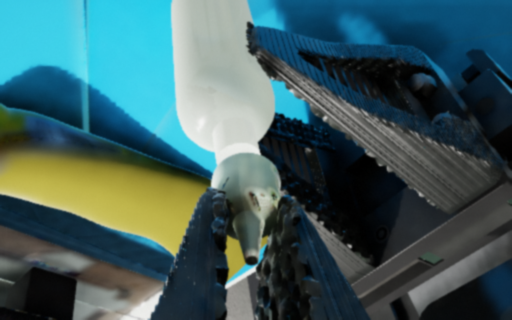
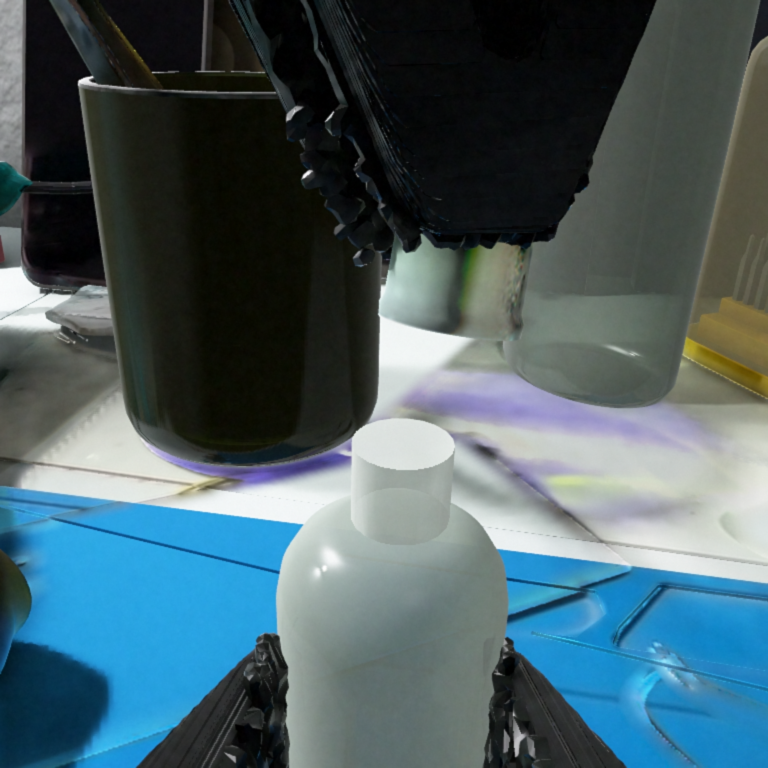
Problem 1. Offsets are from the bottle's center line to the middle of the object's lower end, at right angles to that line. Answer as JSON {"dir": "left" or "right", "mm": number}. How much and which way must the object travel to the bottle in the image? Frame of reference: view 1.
{"dir": "left", "mm": 0.7}
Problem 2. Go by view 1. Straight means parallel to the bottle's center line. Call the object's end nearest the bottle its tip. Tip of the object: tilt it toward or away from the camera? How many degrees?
Toward, 14.4°
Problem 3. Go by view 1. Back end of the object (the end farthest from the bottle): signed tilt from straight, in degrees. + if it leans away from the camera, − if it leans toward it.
-14.4°
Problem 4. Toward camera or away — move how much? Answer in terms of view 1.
5.3 mm away from the camera.
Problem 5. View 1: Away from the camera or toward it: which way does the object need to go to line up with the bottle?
away
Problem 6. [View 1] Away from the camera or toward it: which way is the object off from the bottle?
toward
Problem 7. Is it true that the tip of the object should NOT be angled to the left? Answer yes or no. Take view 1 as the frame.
no
